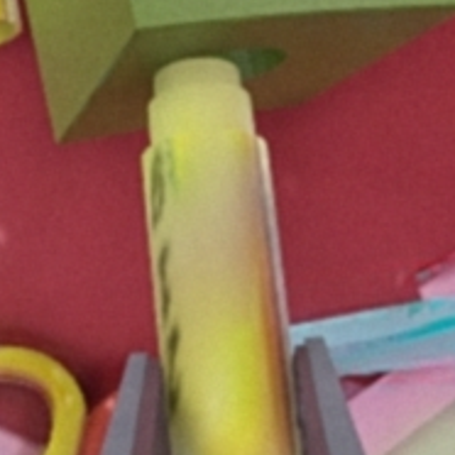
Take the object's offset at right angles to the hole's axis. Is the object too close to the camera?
Yes.
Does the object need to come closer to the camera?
No.
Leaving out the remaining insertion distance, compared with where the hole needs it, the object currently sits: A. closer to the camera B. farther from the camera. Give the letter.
A
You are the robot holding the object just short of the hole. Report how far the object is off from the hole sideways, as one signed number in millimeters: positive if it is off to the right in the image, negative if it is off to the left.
-6 mm
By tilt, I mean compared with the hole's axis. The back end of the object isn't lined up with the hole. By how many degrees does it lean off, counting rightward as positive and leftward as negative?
-7°
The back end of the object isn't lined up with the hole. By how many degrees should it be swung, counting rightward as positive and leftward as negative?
+7°
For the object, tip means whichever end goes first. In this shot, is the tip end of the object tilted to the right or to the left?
It's tilted to the right.
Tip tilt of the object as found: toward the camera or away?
As found, the tip is tilted 12° away from the camera.
